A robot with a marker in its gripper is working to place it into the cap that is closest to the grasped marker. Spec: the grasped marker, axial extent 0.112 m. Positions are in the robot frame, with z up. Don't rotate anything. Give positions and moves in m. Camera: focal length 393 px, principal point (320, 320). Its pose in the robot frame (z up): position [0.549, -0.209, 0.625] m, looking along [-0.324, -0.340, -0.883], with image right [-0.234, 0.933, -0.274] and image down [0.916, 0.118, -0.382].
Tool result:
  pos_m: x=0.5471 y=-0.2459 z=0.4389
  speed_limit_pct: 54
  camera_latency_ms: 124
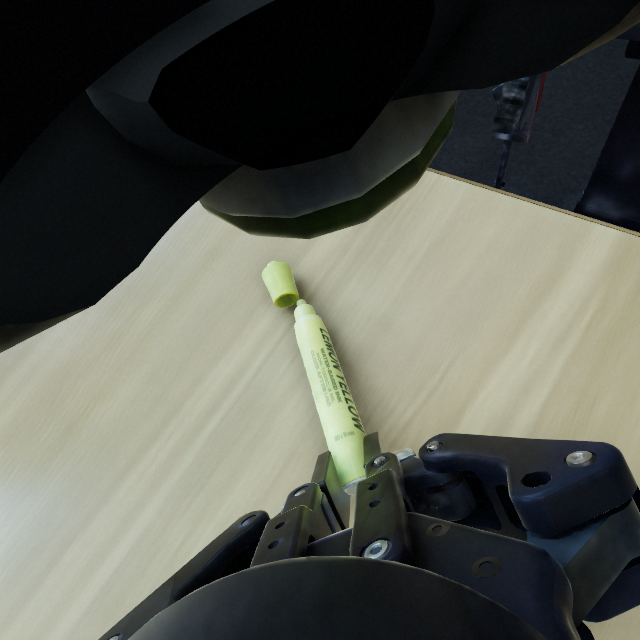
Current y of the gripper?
-0.2459 m
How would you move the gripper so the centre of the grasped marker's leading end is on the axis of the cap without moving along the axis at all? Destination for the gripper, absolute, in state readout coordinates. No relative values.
x=0.5510 y=-0.2516 z=0.4426
